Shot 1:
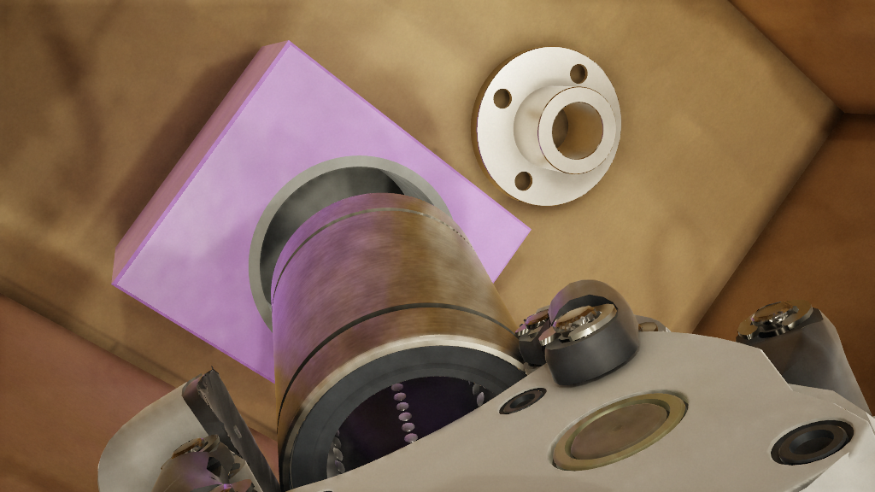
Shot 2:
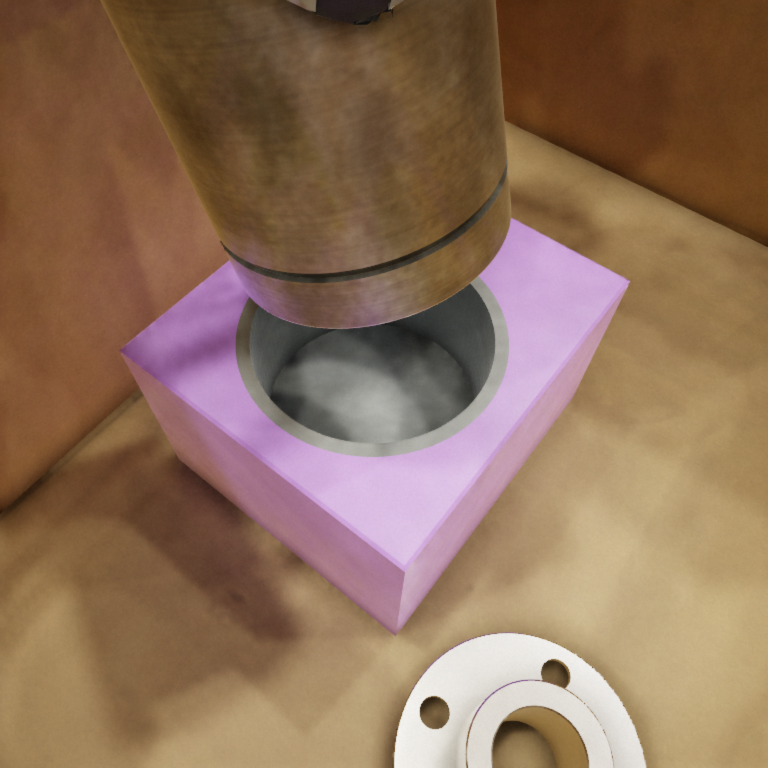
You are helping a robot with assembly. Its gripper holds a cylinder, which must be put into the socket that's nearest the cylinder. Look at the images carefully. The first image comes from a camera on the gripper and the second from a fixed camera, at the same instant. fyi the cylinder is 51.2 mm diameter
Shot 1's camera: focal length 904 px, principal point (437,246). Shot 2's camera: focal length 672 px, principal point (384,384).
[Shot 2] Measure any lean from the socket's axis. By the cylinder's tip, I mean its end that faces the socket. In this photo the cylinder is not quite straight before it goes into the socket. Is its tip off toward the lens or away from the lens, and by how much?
Toward the lens, 7°
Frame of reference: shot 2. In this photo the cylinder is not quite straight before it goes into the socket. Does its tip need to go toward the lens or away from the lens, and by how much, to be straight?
Away from the lens, 7°
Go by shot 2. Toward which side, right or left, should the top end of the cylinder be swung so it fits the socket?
right
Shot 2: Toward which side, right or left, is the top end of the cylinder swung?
left
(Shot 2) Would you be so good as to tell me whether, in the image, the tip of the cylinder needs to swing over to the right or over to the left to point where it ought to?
It needs to swing 13° over to the left.
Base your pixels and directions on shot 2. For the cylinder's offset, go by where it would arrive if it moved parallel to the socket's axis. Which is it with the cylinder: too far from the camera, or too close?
Too far from the camera, 2.2 mm.
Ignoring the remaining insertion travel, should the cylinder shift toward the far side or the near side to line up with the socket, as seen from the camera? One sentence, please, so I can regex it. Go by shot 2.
It should shift toward the near side.
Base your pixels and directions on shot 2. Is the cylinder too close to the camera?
No.
